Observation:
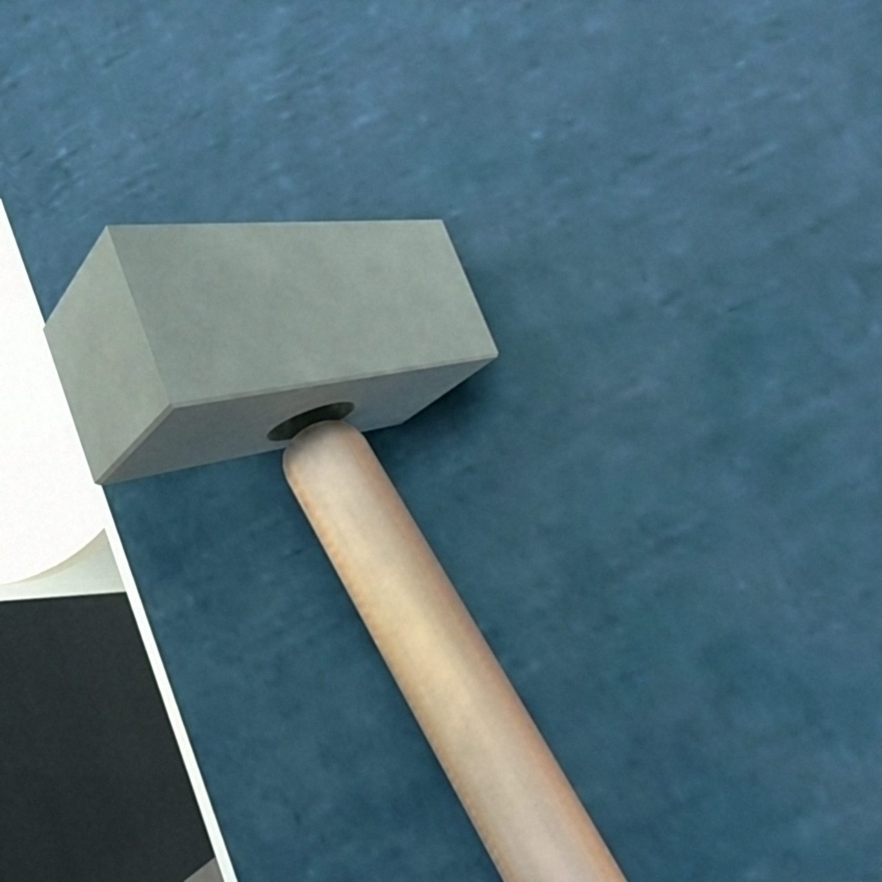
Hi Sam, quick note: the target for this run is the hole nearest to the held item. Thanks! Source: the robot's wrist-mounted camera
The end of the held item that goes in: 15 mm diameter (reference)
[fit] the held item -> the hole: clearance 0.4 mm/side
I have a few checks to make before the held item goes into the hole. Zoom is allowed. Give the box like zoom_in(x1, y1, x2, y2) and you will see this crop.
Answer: zoom_in(90, 300, 530, 740)
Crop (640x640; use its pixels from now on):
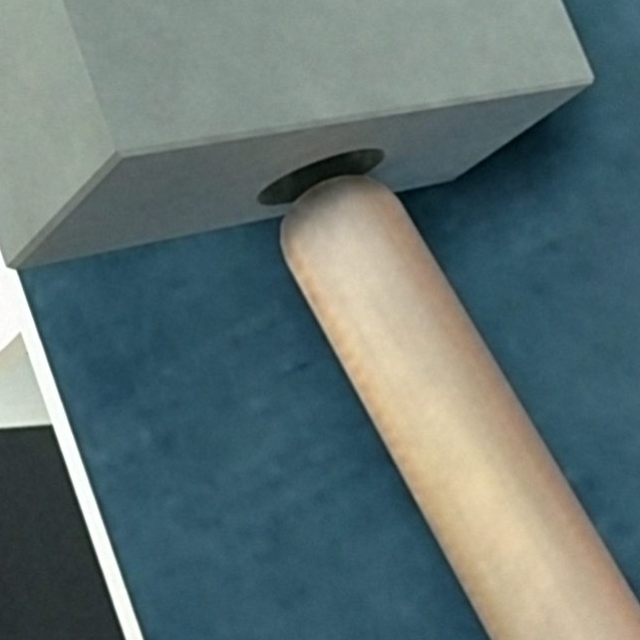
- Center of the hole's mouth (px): (321, 177)
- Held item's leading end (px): (324, 198)
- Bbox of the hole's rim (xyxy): [256, 148, 385, 205]
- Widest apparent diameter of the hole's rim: 138 px
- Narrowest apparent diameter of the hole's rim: 33 px
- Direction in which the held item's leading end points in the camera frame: [-0.48, -0.79, 0.38]
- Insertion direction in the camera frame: [-0.37, -0.91, 0.17]
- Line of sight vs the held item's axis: 64°
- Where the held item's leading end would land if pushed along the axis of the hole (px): (320, 187)
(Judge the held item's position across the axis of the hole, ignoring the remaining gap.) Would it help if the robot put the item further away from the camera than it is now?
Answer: No
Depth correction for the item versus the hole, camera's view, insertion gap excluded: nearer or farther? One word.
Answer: nearer
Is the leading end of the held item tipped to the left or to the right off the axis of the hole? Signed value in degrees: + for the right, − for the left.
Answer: -7
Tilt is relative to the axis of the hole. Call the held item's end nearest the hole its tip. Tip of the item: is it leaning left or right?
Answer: Left.
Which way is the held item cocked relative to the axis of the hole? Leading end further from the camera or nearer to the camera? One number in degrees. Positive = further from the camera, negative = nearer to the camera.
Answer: 13
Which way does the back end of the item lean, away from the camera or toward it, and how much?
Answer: Toward the camera, 13 degrees.
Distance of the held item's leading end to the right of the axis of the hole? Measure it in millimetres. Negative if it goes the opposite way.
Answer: -0.5
